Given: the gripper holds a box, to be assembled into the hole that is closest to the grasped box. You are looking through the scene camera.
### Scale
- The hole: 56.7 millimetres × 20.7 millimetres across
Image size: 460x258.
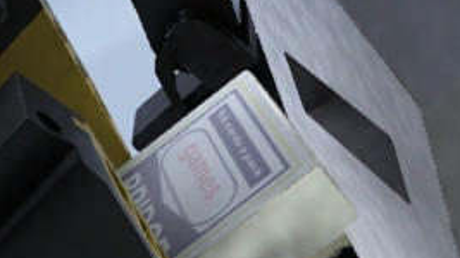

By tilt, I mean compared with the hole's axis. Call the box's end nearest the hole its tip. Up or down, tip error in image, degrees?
Up 9°

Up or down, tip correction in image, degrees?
Down 9°

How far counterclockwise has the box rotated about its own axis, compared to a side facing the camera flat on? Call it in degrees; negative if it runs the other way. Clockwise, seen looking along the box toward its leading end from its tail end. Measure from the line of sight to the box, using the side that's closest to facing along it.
-33

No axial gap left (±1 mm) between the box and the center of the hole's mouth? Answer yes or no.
No

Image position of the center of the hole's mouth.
(343, 123)

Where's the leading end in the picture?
(300, 136)

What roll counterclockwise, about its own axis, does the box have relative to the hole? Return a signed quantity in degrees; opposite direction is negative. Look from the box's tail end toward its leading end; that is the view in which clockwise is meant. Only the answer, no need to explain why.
2

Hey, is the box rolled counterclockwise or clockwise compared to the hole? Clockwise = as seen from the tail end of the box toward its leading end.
Counterclockwise

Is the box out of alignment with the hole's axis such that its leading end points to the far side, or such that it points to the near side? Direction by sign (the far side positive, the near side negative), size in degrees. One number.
-14

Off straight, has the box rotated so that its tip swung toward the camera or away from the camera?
Toward the camera

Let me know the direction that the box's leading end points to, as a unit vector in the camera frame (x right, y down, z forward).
[0.79, -0.61, -0.03]

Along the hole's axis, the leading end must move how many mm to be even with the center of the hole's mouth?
11 mm

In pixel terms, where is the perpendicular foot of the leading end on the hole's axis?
(303, 144)

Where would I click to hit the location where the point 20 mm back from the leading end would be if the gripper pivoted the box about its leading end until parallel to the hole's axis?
(229, 175)

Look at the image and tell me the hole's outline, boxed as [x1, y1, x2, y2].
[282, 49, 411, 207]

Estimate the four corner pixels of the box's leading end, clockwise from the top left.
(246, 66), (285, 115), (362, 217), (320, 163)
